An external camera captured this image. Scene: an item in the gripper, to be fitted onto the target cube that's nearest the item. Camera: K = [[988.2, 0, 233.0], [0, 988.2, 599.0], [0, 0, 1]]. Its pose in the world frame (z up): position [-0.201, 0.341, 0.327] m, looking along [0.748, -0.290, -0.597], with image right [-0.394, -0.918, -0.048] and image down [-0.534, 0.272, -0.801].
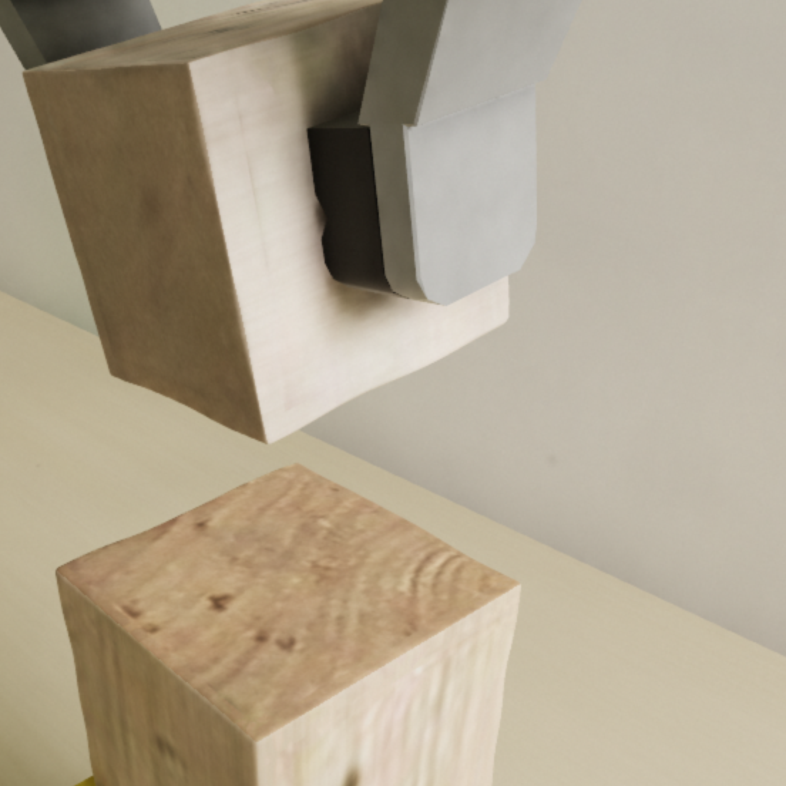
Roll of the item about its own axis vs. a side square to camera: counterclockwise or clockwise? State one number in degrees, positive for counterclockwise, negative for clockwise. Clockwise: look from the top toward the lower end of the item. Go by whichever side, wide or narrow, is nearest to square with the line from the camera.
34
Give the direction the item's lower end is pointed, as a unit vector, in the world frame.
[-0.09, -0.13, -0.99]
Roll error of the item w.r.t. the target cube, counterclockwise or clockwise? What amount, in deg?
4° clockwise
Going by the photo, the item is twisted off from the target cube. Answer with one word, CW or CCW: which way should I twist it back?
CCW
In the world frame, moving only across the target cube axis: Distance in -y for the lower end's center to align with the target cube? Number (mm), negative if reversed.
-7.0
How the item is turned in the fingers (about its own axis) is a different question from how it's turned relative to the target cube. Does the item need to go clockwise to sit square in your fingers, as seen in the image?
No
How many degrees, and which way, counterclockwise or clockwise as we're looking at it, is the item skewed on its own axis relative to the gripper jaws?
3 degrees clockwise
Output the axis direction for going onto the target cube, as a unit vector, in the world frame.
[0.00, 0.00, -1.00]
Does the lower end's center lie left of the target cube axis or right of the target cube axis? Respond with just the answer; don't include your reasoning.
Right
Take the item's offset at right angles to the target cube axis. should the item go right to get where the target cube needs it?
no
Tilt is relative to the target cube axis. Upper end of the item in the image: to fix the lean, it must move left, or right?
right
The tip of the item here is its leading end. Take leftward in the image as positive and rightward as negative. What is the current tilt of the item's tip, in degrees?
-9°
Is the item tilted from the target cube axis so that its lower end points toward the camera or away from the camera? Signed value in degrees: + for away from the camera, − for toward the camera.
-2
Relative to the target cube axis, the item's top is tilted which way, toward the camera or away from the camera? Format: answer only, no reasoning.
Away
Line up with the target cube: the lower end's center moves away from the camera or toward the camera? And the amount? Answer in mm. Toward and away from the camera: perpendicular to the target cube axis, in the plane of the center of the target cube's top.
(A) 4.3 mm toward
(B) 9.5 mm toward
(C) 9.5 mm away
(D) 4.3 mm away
B
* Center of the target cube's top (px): [281, 574]
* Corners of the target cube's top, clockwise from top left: [50, 567], [298, 458], [526, 581], [256, 744]
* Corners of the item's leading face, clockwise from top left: [109, 375], [323, 281], [513, 323], [267, 447]
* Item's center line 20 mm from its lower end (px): [274, 201]
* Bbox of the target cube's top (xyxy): [50, 458, 526, 744]
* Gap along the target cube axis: 30.7 mm
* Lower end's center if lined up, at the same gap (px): [276, 381]
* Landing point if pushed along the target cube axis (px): [302, 538]
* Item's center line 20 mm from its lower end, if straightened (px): [299, 199]
